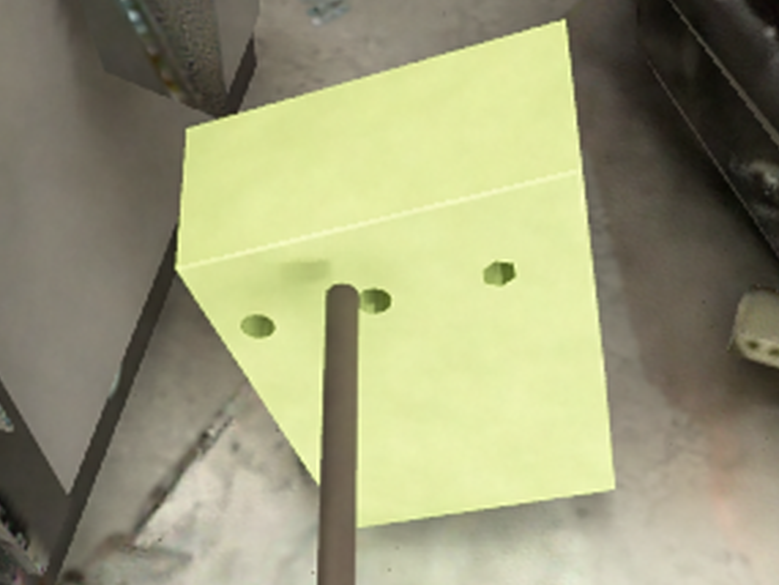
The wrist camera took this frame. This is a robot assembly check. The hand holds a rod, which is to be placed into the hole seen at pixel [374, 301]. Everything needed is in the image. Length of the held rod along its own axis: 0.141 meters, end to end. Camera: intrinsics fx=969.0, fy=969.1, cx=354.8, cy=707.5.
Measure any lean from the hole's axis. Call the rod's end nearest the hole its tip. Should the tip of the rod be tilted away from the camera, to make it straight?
No
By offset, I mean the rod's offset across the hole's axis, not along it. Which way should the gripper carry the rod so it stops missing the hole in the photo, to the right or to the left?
It should carry it to the right.
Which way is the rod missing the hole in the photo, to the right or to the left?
It's missing it to the left.
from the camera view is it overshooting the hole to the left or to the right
to the left
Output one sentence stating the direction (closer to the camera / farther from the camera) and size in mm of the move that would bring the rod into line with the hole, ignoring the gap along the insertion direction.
Move it 9.9 mm farther from the camera.
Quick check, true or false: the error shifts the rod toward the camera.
True
